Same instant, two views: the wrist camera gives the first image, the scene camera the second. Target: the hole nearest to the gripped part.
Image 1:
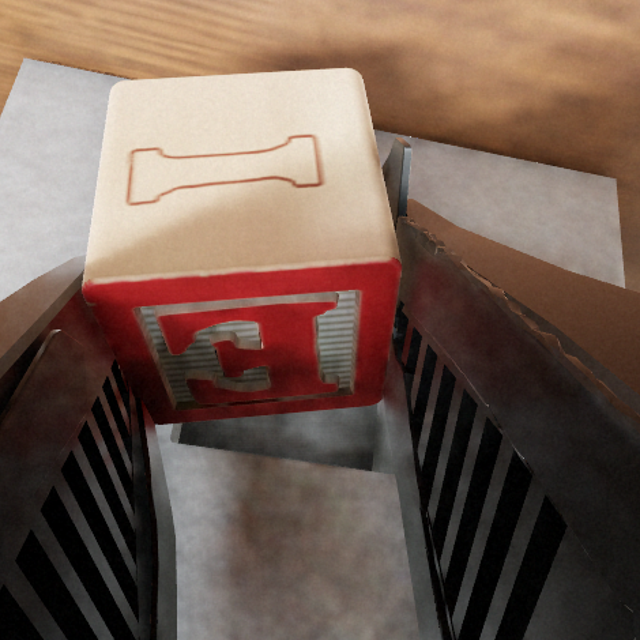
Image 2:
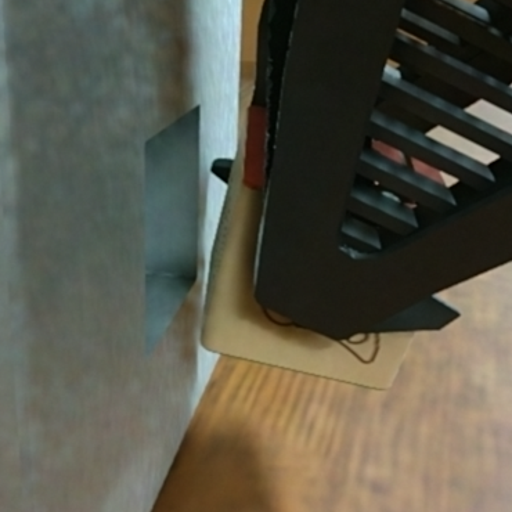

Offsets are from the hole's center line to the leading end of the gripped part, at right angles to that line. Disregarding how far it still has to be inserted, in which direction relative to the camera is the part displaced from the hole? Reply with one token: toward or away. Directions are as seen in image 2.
away
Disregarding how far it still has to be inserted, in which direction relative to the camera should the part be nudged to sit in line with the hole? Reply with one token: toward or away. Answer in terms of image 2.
toward
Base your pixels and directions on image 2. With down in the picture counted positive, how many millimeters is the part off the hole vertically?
-0.8 mm
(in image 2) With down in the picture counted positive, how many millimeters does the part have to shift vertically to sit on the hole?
0.8 mm
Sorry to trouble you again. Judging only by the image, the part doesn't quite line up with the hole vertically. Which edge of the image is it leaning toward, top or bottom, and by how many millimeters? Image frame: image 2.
Top, 0.8 mm
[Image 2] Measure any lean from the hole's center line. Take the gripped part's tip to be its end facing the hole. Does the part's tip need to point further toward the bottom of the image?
Yes
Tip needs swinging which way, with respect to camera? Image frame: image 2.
Away from the camera.
